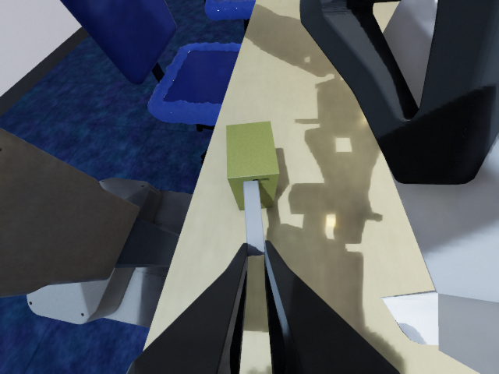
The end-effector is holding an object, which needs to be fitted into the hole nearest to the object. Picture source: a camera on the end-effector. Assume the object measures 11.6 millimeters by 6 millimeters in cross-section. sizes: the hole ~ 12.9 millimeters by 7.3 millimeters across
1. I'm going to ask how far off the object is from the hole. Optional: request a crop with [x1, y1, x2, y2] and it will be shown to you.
[200, 150, 300, 250]
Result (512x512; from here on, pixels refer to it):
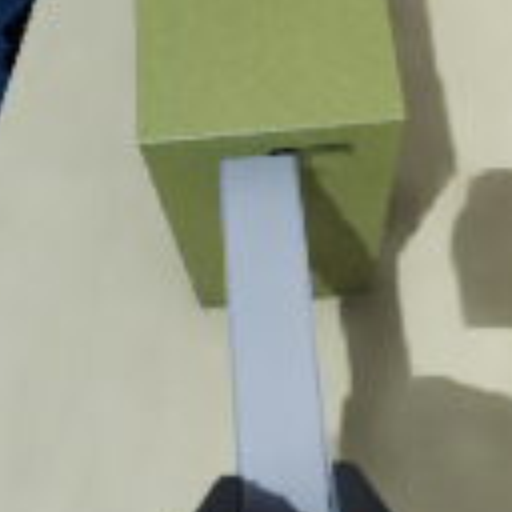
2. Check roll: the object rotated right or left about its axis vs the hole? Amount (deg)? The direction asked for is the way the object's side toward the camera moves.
1° right
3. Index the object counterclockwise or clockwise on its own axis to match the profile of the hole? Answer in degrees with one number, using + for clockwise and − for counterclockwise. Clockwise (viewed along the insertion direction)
-1
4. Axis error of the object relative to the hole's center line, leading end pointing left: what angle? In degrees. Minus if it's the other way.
0
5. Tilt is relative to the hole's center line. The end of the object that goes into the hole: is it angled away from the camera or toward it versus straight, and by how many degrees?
Away from the camera, 3°
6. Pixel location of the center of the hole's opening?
(312, 157)
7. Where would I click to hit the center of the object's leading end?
(258, 167)
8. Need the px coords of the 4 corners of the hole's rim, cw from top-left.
(268, 150), (355, 142), (353, 164), (270, 172)
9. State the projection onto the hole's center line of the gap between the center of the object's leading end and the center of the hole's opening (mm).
1.0
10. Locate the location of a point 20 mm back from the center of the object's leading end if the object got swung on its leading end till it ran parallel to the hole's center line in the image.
(268, 292)
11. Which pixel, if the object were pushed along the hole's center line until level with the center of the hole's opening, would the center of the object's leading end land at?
(257, 161)
